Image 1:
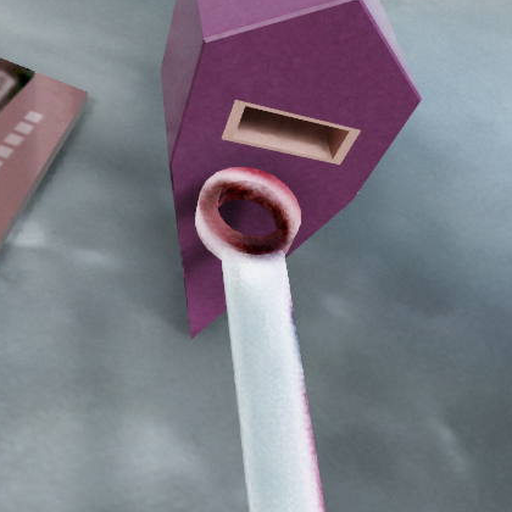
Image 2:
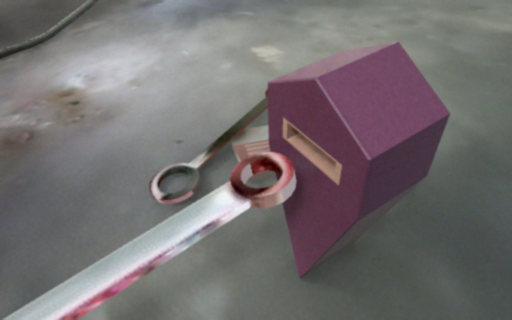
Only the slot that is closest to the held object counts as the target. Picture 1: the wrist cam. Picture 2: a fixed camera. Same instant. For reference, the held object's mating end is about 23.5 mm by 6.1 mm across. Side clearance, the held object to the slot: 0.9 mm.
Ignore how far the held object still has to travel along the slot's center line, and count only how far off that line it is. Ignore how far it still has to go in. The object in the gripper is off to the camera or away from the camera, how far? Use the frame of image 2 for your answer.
Away from the camera, 14.0 mm.
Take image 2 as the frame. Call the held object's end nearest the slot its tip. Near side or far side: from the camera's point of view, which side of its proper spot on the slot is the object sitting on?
Far side
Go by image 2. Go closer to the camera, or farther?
Closer.
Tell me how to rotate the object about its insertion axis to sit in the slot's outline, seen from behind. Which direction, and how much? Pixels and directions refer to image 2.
Clockwise, 8 degrees
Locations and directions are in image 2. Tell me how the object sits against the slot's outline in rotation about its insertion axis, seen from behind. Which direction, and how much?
Counterclockwise, 8 degrees
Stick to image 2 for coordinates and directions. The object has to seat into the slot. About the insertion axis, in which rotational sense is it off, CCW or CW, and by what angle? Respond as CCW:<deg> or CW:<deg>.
CCW:8
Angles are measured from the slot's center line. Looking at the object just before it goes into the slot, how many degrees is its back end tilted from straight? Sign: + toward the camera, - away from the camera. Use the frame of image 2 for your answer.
-3°
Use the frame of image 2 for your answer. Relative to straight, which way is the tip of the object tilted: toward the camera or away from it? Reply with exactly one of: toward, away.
toward
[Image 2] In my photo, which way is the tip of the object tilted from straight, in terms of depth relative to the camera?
Toward the camera
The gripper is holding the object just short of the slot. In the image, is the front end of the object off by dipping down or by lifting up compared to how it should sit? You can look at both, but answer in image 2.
up
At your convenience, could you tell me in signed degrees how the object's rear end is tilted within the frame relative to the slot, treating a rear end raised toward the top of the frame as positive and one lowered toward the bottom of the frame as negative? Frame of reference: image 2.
-4°
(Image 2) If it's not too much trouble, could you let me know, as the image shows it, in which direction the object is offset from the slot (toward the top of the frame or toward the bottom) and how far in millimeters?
Toward the bottom of the frame, 0.6 mm
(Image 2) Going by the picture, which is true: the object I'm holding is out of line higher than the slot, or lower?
lower
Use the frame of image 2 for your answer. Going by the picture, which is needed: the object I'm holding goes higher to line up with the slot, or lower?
higher
